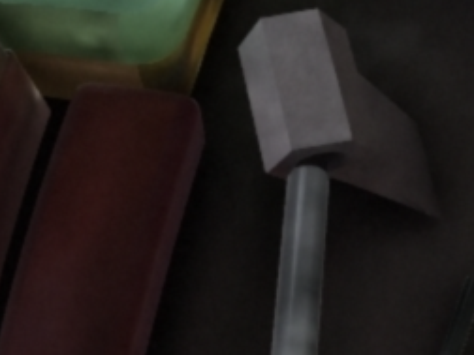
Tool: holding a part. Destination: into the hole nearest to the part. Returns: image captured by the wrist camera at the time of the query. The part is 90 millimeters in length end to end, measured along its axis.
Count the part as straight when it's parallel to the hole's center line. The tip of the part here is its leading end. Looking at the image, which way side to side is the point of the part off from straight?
Right
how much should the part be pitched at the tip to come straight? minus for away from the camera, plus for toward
+15°
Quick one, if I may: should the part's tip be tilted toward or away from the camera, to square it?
Toward
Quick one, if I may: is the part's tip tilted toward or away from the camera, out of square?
Away
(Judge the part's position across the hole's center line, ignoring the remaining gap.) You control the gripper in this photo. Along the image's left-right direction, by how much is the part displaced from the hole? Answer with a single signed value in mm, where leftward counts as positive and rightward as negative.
+2.5 mm
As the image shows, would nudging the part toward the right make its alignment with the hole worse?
No
